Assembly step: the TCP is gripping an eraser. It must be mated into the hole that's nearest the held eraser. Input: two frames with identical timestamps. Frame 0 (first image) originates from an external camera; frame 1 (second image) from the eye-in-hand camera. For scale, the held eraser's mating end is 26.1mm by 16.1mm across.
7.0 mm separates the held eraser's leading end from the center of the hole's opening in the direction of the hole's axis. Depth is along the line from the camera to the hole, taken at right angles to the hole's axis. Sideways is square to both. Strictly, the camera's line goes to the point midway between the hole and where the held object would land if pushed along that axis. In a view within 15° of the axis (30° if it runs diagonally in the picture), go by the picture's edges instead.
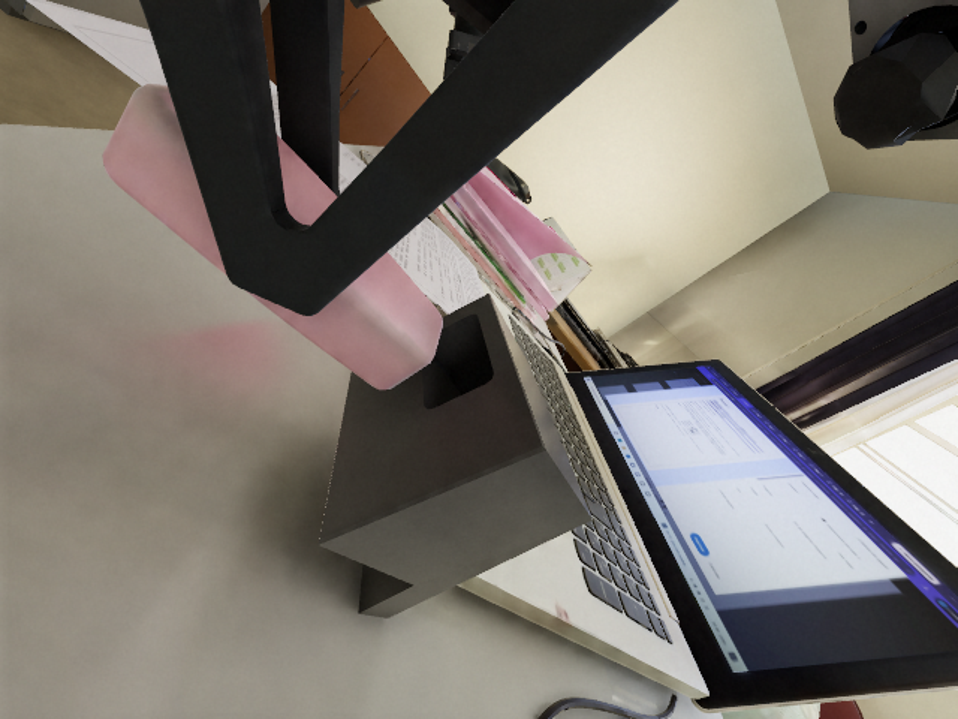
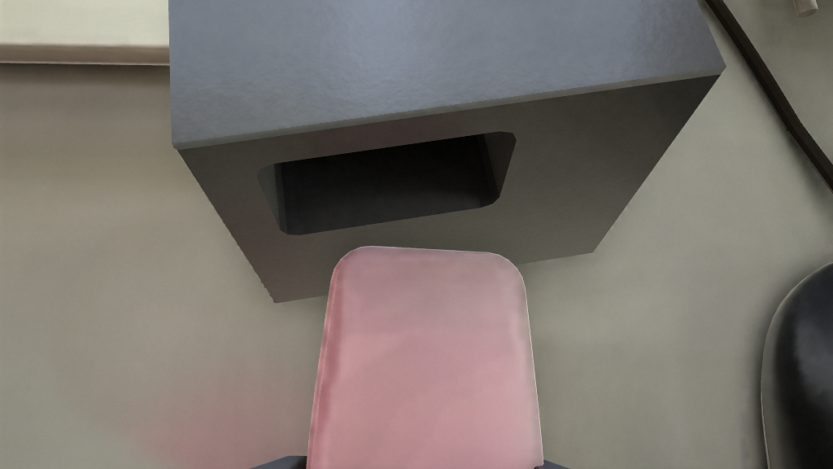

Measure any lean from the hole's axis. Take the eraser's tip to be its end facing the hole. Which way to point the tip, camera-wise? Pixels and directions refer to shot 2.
Away from the camera.

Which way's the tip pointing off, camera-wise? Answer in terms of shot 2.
Toward the camera.

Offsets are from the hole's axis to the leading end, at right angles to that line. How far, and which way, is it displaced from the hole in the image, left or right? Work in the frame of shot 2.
2.2 mm right

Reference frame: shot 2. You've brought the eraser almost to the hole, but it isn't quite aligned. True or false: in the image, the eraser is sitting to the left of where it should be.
False

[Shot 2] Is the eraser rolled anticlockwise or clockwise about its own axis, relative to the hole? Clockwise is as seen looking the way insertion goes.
Clockwise

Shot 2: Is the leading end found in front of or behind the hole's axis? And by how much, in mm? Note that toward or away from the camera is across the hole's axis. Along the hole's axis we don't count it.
Behind, 6.2 mm

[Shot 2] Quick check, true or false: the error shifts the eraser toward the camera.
False

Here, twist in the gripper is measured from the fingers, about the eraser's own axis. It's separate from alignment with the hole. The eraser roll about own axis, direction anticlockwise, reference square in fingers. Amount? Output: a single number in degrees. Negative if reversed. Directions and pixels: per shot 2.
-8

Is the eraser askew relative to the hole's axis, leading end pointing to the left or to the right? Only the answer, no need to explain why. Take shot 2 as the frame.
Right

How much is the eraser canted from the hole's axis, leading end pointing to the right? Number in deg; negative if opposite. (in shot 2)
11

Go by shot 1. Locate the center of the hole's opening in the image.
(453, 357)

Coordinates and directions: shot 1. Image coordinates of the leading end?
(418, 356)

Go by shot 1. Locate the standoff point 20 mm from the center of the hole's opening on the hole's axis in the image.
(409, 299)

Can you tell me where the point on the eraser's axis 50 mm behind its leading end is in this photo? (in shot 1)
(228, 176)

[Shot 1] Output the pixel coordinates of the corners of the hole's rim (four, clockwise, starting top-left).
(420, 340), (476, 311), (495, 379), (424, 412)

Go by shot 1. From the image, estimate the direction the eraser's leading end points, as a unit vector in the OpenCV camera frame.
[0.62, 0.65, 0.44]

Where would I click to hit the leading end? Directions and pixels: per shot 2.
(420, 257)

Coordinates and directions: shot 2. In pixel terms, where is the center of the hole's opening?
(390, 188)

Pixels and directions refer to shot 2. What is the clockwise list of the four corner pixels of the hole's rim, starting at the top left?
(251, 166), (519, 128), (497, 205), (283, 237)

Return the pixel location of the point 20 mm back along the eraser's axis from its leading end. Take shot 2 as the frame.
(419, 424)

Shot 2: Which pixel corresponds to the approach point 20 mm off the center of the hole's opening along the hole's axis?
(418, 352)

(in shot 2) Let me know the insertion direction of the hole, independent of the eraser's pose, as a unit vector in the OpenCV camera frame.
[-0.17, -0.91, 0.39]

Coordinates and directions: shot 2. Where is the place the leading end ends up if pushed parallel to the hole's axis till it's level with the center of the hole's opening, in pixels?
(411, 207)

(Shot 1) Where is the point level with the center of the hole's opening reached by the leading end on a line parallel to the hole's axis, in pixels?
(433, 373)

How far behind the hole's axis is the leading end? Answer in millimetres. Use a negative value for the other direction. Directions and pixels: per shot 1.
-0.4

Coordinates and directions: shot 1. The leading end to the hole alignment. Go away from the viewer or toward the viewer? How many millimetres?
Away, 0.4 mm
